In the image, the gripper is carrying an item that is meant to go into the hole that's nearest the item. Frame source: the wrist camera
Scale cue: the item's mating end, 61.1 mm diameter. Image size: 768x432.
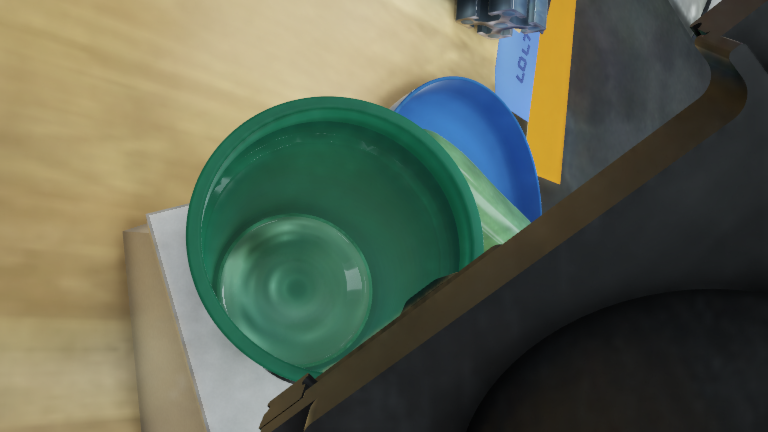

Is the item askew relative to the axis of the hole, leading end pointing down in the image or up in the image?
down
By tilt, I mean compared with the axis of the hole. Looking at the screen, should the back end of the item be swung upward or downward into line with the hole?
downward
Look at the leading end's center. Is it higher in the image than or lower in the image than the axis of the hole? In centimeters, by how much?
higher, 0.33 cm
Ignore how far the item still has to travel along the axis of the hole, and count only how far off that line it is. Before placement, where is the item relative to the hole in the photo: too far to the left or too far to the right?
It's too far to the left.
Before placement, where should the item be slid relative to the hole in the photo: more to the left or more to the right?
It should be slid more to the right.
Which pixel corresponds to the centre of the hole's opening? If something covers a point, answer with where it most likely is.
[319, 299]
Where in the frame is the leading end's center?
[296, 289]
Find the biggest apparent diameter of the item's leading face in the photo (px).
156 px
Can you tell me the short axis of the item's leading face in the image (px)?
153 px
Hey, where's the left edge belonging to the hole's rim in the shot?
[232, 296]
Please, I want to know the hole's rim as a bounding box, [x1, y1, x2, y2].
[232, 217, 401, 387]
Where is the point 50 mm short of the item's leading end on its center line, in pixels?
[321, 259]
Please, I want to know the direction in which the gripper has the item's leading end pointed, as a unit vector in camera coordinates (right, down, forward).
[-0.26, 0.27, 0.93]
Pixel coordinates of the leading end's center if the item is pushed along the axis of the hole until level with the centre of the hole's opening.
[296, 289]
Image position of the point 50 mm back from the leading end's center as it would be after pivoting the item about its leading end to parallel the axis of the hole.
[323, 263]
